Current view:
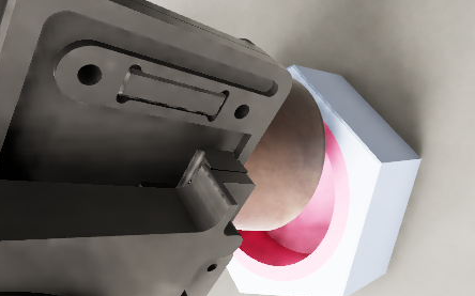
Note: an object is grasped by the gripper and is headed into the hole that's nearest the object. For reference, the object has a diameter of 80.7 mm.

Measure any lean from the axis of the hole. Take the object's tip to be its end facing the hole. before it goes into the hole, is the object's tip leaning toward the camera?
yes
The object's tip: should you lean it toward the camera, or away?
away
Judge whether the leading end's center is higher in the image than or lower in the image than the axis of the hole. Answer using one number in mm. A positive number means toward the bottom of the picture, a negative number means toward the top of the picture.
-18.5
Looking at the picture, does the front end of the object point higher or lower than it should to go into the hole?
lower
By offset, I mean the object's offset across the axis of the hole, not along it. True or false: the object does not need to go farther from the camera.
False
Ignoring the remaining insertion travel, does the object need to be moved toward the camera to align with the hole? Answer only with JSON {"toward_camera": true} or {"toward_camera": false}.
{"toward_camera": false}
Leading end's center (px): (262, 150)
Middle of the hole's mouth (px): (264, 185)
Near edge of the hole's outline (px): (334, 181)
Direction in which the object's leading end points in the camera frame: [0.76, 0.16, 0.63]
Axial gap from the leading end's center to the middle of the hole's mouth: 9.1 mm
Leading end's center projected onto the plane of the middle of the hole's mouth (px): (273, 150)
